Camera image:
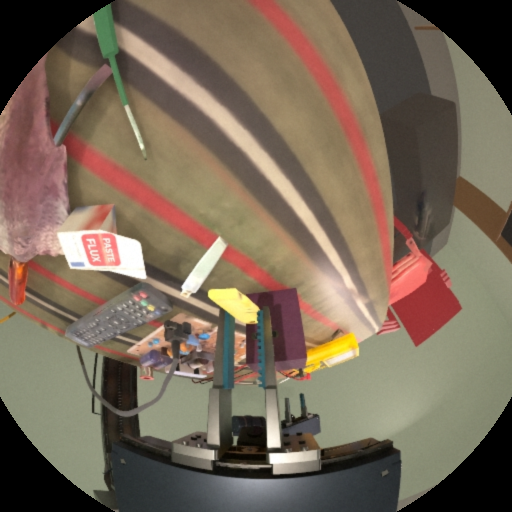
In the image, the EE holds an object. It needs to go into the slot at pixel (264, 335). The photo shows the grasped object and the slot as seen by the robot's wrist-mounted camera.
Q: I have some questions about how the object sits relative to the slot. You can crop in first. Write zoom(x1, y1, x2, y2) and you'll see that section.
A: zoom(200, 240, 330, 370)
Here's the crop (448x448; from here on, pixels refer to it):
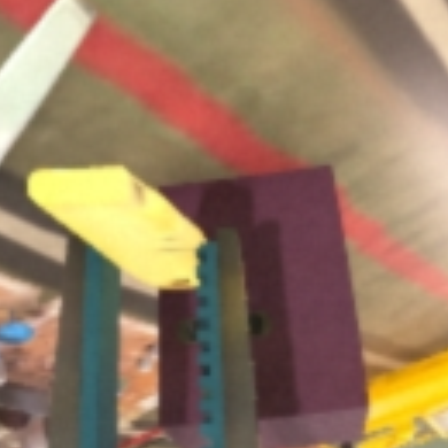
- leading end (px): (189, 279)
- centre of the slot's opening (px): (223, 327)
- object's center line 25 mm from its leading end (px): (171, 263)
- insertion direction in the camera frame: [0.17, 0.68, 0.71]
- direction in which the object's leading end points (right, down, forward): [0.15, 0.44, 0.88]
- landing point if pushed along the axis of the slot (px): (202, 310)
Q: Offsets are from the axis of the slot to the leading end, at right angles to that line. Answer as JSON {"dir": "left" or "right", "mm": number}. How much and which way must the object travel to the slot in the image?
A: {"dir": "right", "mm": 3.4}
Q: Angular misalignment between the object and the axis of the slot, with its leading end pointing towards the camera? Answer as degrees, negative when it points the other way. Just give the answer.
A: -16
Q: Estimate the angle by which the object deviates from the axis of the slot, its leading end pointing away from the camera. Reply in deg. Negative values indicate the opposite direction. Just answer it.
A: +16
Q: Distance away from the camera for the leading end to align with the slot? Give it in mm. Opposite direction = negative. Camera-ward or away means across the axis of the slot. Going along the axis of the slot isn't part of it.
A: -7.2
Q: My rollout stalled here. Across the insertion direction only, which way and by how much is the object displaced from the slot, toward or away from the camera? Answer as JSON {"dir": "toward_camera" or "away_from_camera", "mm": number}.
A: {"dir": "away_from_camera", "mm": 7.2}
